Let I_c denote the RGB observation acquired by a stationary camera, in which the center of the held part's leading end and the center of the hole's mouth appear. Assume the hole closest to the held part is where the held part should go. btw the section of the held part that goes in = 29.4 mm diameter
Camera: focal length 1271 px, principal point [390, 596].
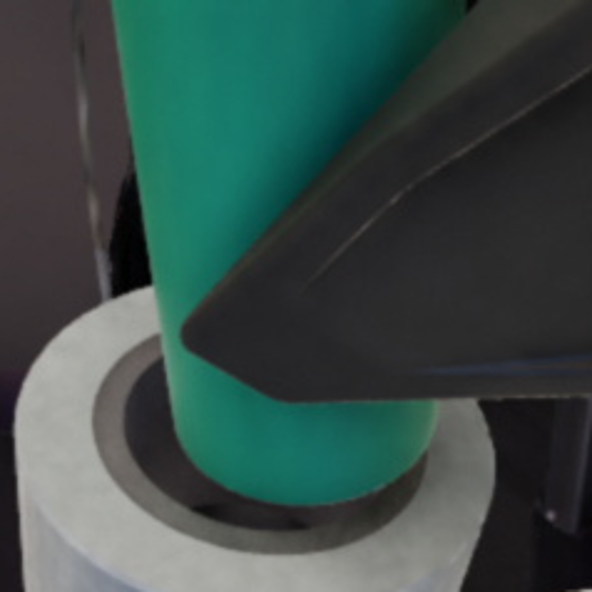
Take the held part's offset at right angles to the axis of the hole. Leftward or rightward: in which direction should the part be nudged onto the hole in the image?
Leftward
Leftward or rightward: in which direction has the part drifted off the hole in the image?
Rightward
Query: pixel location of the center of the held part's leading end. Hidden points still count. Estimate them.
[306, 415]
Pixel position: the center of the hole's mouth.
[263, 427]
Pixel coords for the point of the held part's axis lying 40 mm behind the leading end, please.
[288, 74]
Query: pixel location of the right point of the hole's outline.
[398, 450]
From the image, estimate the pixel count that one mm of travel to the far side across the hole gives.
6.2
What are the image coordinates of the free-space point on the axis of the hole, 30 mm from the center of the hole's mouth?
[296, 199]
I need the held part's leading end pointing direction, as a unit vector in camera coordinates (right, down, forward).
[-0.01, 0.63, 0.78]
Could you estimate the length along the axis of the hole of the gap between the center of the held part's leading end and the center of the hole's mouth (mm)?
3 mm
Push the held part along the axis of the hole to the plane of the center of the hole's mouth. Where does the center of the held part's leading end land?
[303, 431]
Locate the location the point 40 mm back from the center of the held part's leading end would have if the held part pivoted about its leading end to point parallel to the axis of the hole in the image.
[366, 83]
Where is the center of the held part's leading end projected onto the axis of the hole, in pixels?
[266, 409]
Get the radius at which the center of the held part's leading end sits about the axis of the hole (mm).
5 mm
